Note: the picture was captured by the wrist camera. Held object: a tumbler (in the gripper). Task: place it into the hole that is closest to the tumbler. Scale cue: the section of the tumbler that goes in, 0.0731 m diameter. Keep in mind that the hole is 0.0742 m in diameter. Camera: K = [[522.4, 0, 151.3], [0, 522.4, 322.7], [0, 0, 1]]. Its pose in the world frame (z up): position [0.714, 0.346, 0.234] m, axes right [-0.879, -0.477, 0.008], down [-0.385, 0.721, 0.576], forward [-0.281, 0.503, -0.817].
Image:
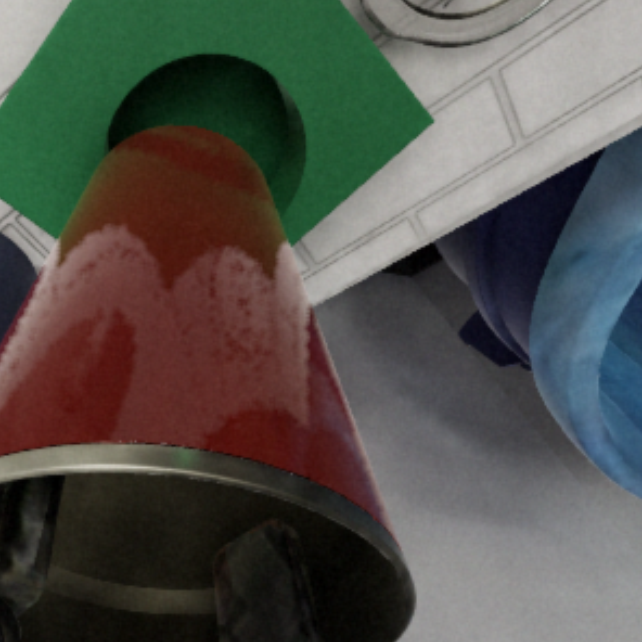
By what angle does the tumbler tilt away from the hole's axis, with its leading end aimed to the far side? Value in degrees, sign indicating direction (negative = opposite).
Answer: -4
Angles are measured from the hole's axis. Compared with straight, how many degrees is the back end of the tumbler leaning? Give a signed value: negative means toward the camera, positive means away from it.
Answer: +4°
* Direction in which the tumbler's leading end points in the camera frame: [0.08, -0.64, 0.76]
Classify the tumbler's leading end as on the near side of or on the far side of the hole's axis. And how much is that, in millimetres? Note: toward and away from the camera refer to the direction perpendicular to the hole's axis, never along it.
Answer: 15 mm to the far side
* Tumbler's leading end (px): (177, 215)
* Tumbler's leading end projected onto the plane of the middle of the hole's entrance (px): (176, 210)
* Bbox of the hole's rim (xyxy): [104, 53, 306, 255]
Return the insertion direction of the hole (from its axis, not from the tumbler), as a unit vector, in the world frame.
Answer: [0.00, 0.00, -1.00]
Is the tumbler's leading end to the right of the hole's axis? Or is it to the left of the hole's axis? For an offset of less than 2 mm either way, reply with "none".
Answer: Left
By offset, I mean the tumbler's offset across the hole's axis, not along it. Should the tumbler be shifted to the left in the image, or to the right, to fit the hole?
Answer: It should be shifted to the right.
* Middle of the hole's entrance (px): (204, 165)
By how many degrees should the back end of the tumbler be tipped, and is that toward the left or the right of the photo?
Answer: 6°, toward the right.
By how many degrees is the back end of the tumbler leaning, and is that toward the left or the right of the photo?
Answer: 6°, toward the left.
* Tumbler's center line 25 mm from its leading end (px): (174, 250)
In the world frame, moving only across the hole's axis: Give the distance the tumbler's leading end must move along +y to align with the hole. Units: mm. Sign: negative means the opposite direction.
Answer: -20
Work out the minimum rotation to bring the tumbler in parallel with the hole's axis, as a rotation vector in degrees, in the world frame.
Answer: [7, -2, 0]
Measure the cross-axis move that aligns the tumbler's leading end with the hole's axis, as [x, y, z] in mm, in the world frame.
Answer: [-0.3, -19.8, 0.0]
